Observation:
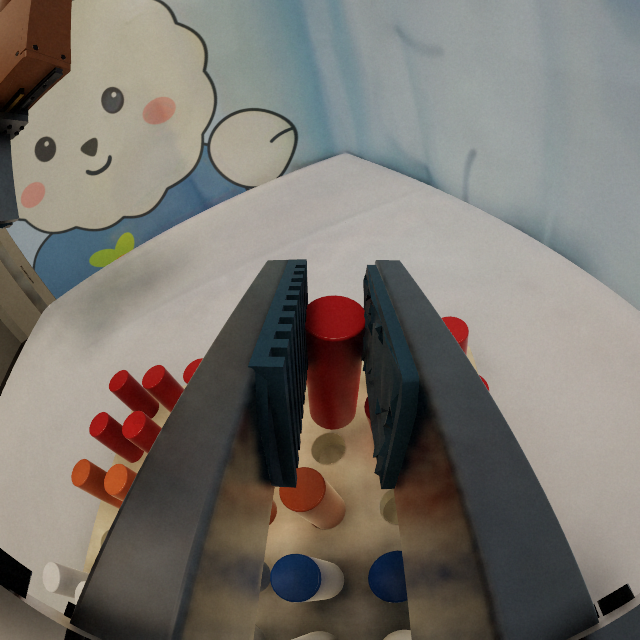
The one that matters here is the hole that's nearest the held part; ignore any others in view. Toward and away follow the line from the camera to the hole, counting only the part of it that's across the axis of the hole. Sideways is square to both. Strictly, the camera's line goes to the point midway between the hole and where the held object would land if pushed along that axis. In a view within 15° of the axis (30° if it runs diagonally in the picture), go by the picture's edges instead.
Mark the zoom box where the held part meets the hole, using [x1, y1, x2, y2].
[180, 280, 410, 510]
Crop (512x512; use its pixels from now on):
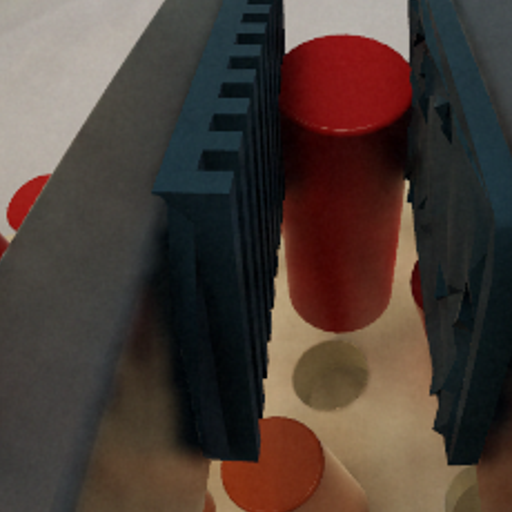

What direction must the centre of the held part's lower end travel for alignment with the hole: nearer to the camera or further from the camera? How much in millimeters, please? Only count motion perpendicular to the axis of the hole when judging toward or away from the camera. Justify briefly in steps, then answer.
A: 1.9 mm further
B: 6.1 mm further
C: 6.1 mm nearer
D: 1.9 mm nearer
Bottom at [340, 289], hole at [329, 374]
Gap along the axis ≈ 32.2 mm
Pushed straight in, it lands at [384, 378]
Its miss has a component of 30.1 px nearer to the camera
Scale that way ≈ 4.94 px/mm
Offset = 30.1 / 4.94 = 6.1 mm
Answer: B

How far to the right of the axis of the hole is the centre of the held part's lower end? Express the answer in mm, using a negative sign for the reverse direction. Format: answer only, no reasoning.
8.0

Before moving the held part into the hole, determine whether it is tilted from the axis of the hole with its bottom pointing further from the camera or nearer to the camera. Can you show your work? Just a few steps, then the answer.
Bottom at [340, 289]
30 mm back along its center line: [342, 148]
If it were straight, that would be at [273, 152]
The difference has a component of 23.1 px nearer to the camera
At about 6.67 px/mm, that's 23.1 / 6.67 = 3.5 mm
Its back end leans asin(3.5 / 30) = 7° that way, so its bottom points further from the camera
Answer: Further

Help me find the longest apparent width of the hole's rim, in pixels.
78

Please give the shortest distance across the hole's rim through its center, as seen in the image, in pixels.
67

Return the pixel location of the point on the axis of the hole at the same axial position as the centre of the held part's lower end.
[273, 286]
